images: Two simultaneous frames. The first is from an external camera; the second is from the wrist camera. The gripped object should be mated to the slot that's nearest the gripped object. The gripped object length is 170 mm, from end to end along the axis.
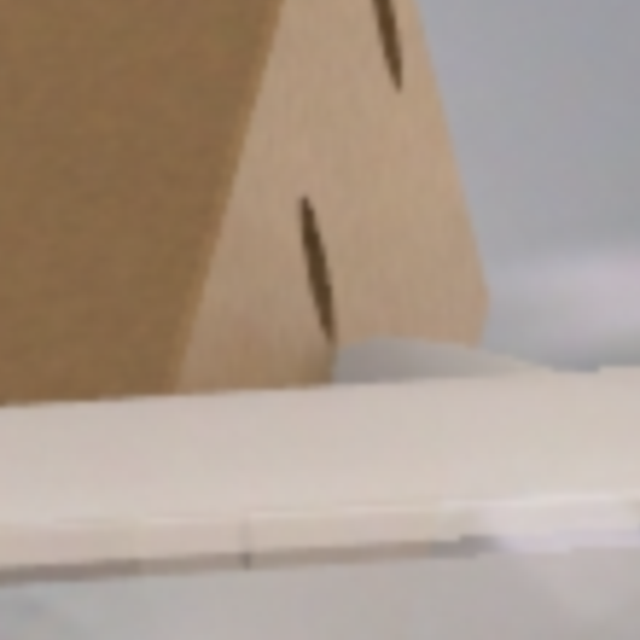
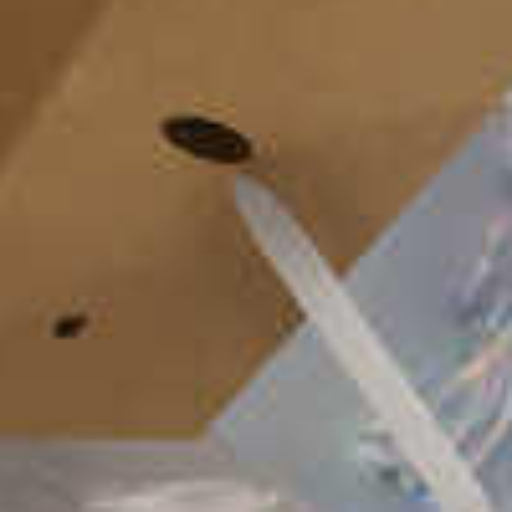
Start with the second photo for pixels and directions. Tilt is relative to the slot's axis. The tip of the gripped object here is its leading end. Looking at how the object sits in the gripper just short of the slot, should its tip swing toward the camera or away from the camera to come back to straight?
Its tip should swing 17° away from the camera.
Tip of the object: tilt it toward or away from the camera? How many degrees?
Away, 17°
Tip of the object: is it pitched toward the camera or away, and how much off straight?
Toward, 17°
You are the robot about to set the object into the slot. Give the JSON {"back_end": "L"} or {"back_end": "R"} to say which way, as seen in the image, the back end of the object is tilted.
{"back_end": "R"}
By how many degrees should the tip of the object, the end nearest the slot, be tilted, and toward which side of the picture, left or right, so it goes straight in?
4° to the right
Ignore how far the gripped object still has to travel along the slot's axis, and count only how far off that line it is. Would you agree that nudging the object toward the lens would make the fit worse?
No
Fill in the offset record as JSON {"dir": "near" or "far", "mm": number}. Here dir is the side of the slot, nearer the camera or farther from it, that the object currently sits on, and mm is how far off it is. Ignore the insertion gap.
{"dir": "far", "mm": 5.2}
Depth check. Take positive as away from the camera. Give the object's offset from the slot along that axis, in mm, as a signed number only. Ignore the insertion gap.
+5.2
